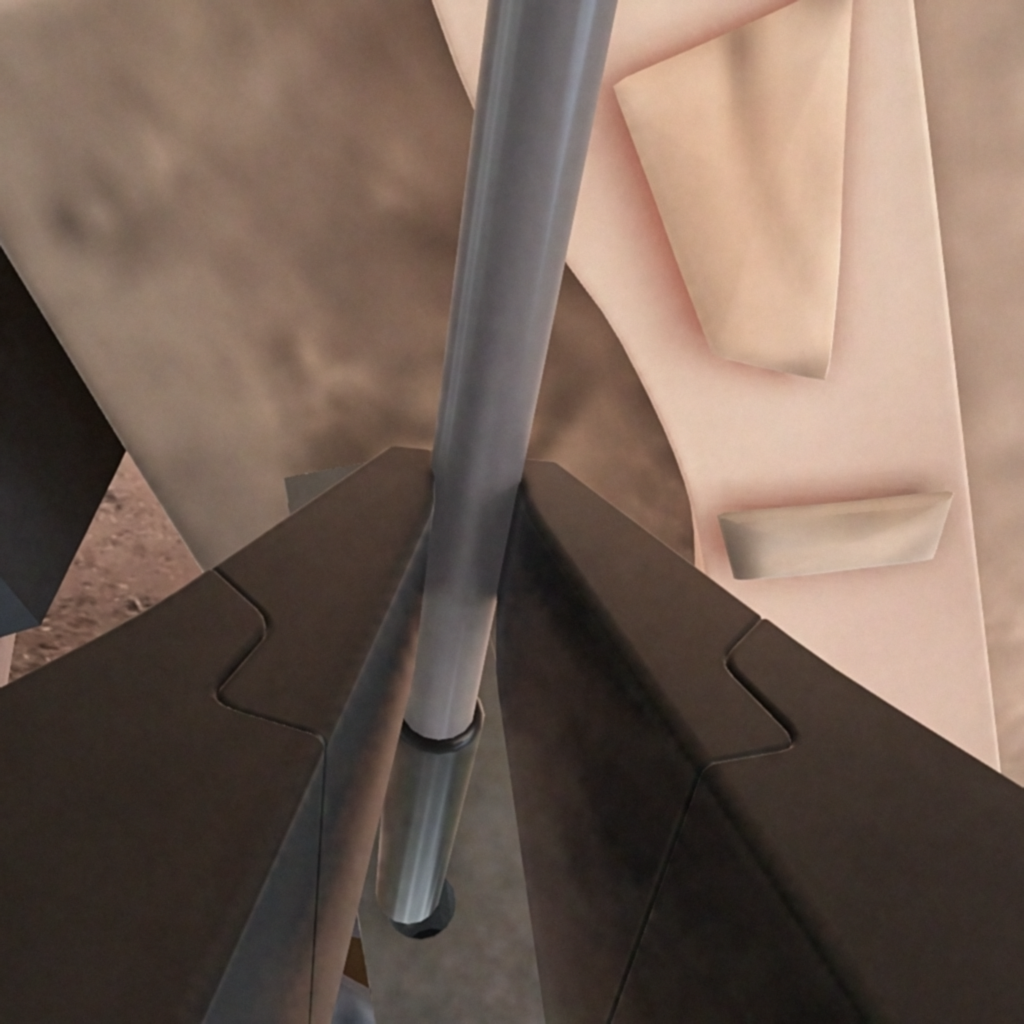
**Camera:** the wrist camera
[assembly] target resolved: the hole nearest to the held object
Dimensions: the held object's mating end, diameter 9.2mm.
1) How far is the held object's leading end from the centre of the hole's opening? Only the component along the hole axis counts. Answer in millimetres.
20.1 mm
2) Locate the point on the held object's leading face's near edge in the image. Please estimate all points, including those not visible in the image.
(413, 928)
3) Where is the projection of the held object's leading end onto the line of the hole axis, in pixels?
(411, 851)
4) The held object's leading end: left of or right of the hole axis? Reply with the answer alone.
left
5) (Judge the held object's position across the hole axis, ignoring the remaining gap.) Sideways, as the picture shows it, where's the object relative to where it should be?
Too far left
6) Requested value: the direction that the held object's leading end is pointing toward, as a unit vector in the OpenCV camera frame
[-0.14, 0.69, 0.71]
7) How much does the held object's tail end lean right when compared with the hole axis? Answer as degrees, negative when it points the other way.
9
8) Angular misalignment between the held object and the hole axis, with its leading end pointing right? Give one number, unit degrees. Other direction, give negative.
-9
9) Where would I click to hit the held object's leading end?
(407, 897)
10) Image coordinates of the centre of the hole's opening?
(421, 903)
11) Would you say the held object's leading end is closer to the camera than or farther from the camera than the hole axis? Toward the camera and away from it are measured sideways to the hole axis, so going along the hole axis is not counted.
closer
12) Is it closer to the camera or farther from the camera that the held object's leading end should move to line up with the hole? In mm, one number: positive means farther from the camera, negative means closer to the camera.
5.9
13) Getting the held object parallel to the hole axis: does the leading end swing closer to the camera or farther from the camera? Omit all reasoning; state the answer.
farther
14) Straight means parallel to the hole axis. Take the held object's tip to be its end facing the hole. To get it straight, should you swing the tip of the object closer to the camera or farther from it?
farther
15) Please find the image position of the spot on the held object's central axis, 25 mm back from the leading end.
(423, 799)
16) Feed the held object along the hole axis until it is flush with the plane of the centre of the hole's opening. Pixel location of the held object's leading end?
(417, 946)
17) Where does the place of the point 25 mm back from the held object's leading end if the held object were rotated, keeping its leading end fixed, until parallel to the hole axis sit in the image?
(391, 820)
